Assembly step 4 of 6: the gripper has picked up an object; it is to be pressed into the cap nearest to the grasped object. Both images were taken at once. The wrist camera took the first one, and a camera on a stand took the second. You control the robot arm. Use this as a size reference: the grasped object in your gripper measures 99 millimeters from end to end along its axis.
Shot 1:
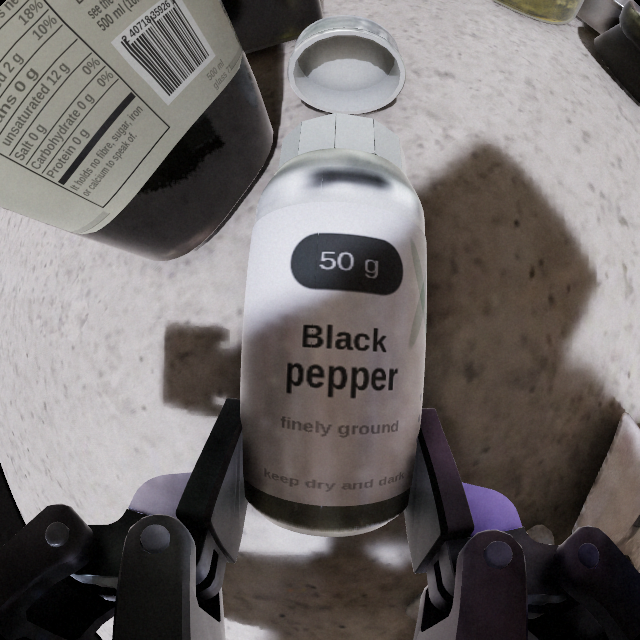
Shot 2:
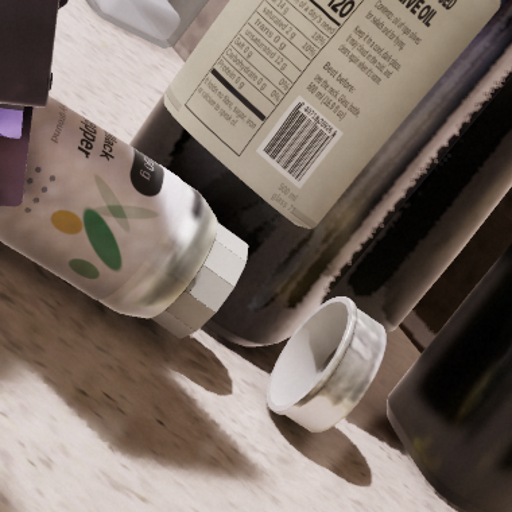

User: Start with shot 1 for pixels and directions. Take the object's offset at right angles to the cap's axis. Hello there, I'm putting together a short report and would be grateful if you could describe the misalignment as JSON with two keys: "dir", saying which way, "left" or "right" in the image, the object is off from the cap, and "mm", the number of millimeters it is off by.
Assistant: {"dir": "left", "mm": 1.9}
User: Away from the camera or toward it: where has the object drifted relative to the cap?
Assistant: Away from it
